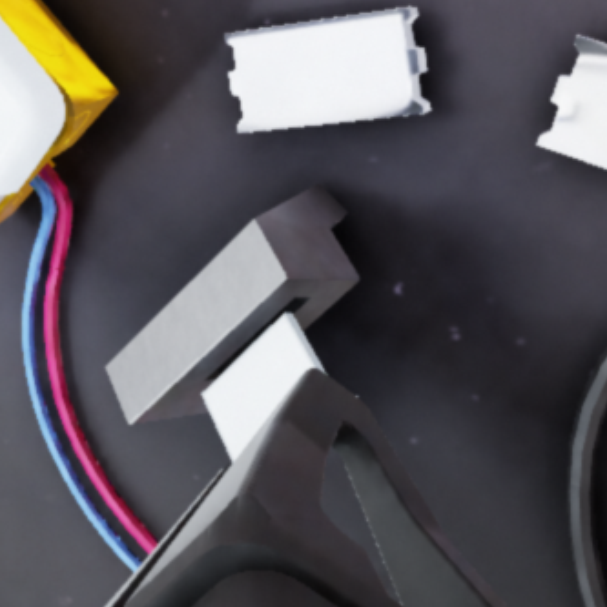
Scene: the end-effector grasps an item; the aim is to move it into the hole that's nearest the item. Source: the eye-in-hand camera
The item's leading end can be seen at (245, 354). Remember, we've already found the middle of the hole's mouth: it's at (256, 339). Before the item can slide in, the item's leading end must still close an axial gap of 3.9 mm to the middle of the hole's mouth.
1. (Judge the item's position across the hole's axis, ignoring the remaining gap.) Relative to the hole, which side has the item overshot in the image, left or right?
Left
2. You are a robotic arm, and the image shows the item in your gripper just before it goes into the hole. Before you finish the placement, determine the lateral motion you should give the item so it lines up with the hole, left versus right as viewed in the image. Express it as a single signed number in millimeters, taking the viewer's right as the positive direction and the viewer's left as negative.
+3 mm
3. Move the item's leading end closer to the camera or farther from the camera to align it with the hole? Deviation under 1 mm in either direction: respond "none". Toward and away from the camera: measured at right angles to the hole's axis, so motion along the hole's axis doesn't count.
Farther
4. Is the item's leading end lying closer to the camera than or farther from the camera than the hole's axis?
Closer
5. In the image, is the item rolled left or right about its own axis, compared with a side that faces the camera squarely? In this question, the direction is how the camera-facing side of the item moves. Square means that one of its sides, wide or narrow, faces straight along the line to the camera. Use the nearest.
Left
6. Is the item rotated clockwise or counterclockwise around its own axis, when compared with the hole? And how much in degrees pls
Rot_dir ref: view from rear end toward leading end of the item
Clockwise, 3°
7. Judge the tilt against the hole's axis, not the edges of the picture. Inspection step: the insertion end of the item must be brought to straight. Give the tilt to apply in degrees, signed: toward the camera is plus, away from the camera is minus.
5°
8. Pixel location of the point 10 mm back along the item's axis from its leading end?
(266, 395)
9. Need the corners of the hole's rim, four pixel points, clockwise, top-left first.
(204, 380), (294, 297), (311, 297), (222, 378)
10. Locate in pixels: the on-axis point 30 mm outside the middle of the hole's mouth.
(322, 466)
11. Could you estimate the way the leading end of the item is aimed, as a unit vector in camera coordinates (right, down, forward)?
[-0.46, -0.68, 0.57]
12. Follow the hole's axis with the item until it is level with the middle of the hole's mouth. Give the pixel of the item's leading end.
(237, 338)
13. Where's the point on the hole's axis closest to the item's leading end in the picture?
(264, 355)
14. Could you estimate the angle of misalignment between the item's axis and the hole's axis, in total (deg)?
5°
